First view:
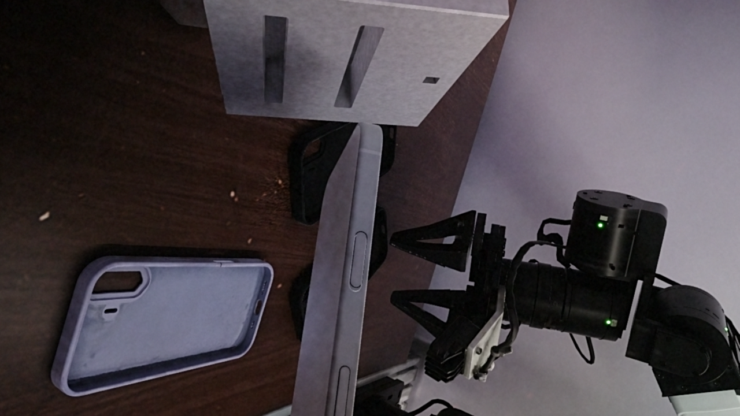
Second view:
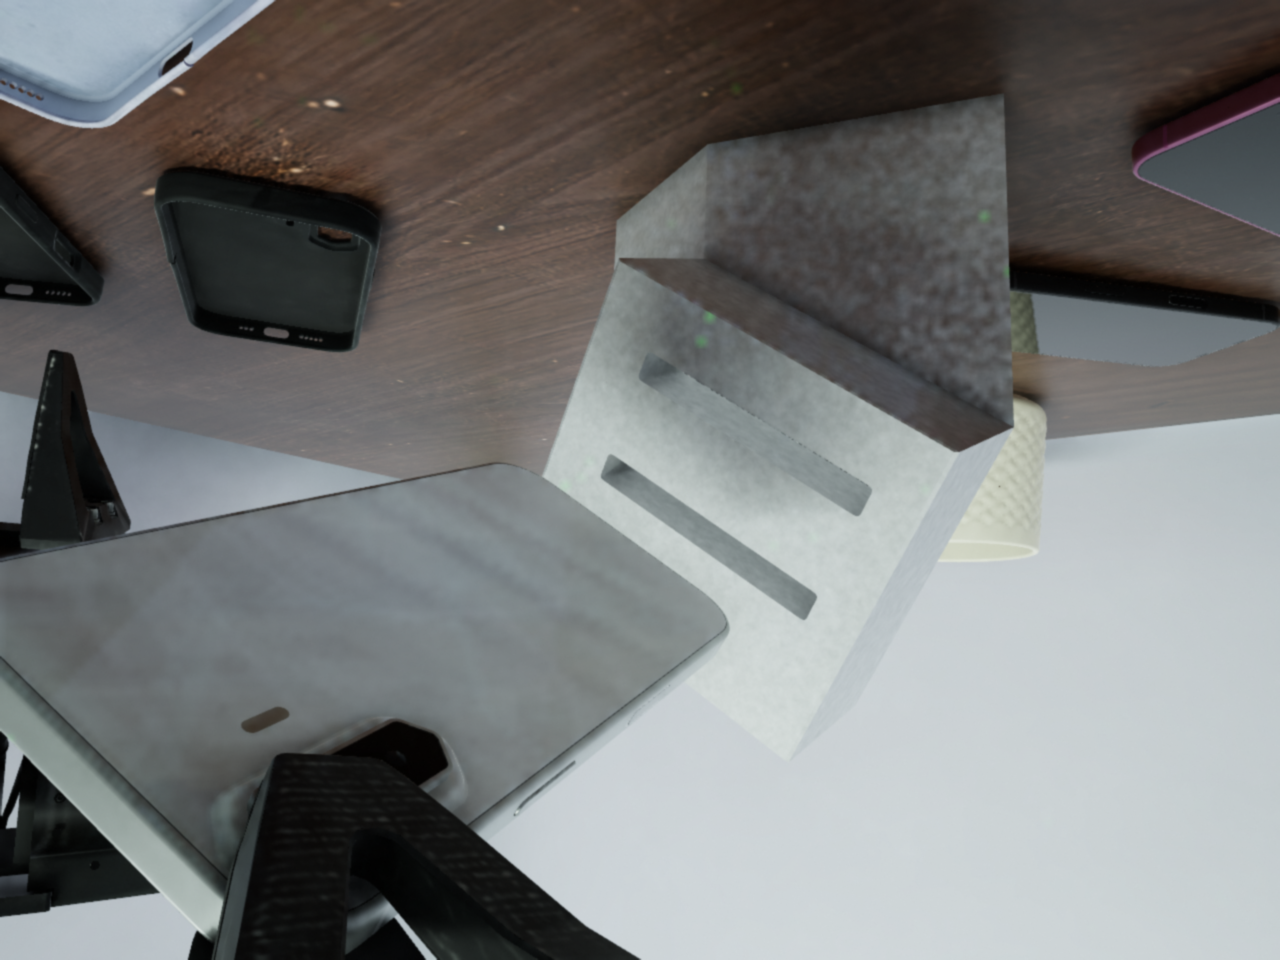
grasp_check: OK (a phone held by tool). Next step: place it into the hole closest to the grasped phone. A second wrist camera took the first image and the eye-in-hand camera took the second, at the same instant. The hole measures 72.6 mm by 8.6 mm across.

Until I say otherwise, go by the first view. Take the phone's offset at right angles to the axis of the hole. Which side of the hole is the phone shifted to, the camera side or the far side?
The far side, 4.8 mm.
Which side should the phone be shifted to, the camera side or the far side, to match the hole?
The camera side, 4.8 mm.
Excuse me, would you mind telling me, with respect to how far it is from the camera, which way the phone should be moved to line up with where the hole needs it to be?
Nearer the camera
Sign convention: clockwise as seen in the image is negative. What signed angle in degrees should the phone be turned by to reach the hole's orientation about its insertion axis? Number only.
4
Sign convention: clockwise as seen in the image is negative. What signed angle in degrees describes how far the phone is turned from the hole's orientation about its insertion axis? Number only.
-4
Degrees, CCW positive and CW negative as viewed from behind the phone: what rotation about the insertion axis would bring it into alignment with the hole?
4°
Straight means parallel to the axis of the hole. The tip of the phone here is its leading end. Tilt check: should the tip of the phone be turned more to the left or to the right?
left
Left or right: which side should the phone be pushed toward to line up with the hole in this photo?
right
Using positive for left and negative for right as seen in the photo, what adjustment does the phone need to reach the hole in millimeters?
-1.6 mm
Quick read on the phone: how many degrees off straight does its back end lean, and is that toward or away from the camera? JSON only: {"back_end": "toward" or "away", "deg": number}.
{"back_end": "toward", "deg": 10}
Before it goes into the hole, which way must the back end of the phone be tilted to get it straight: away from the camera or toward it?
The back end must be tilted 10° away from the camera.
